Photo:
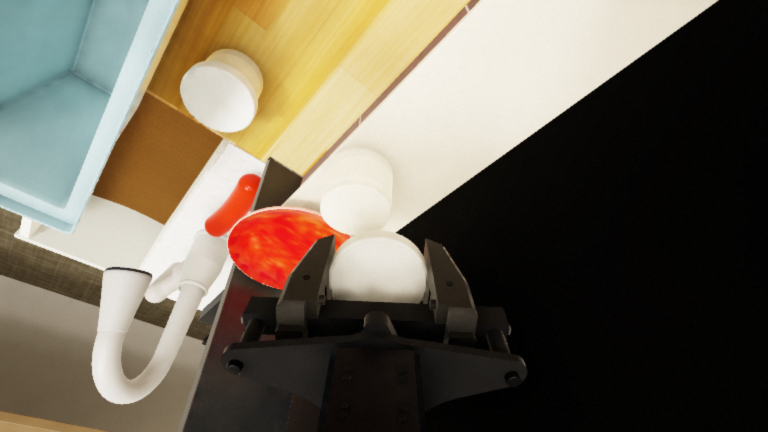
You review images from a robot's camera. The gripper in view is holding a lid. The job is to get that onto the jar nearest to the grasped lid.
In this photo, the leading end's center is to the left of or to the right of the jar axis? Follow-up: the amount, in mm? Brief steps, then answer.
Leading end at (378, 273), jar at (355, 212)
Gap along the axis ≈ 42.3 mm
Pushed straight on, it lands at (381, 209)
Its miss has a component of 25.8 px right
Scale that way ≈ 1.82 px/mm
Offset = 25.8 / 1.82 = 14.2 mm
Answer: 14.2 mm right
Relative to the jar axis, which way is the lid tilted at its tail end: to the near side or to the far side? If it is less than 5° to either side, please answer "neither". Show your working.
If it were straight, the lid would be seen about 54° from end-on
It's seen about 31° from end-on
Its tail end leans 54 - 31 = 23° to the near side, so its leading end points to the far side
Answer: near side
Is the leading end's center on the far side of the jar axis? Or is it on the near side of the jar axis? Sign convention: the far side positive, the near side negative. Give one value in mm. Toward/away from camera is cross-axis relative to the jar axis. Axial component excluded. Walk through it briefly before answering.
Leading end at (378, 273), jar at (355, 212)
Gap along the axis ≈ 42.3 mm
Pushed straight on, it lands at (381, 209)
Its miss has a component of 4.6 px to the near side
Scale that way ≈ 1.29 px/mm
Offset = 4.6 / 1.29 = 3.6 mm
Answer: -3.6
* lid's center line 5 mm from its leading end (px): (378, 279)
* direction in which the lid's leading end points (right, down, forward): [0.01, -0.38, 0.93]
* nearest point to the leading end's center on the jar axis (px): (348, 275)
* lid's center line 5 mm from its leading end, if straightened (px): (378, 282)
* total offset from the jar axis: 14.6 mm
